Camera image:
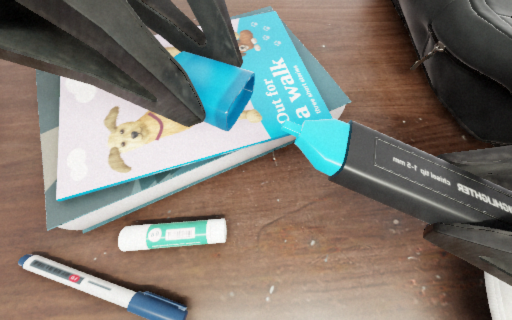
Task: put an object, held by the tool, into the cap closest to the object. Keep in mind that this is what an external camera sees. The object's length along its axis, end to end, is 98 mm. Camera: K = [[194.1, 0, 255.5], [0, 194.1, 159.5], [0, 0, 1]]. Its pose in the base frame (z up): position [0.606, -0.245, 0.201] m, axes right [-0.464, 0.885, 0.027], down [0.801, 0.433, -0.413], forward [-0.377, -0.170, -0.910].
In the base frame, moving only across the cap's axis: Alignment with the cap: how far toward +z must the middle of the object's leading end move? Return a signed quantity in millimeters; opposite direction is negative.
4.4
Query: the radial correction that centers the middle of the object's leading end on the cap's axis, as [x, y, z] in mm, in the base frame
[0.0, 0.1, 4.4]
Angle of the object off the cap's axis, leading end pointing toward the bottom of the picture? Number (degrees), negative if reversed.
-3
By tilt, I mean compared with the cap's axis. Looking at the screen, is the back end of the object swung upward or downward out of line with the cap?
downward
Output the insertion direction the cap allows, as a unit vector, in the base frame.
[0.08, -1.00, 0.02]
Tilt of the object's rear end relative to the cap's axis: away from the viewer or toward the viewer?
away
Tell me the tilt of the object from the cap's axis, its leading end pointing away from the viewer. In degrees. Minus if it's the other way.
-5
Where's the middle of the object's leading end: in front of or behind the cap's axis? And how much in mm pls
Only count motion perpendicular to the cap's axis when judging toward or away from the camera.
behind, 3.6 mm
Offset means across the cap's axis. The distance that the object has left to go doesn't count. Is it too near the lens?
No
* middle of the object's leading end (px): [281, 123]
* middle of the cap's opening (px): [241, 101]
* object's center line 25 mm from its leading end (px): [338, 148]
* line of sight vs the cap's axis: 73°
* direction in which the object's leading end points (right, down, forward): [-0.91, -0.41, 0.03]
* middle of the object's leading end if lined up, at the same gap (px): [283, 117]
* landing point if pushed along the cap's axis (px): [241, 108]
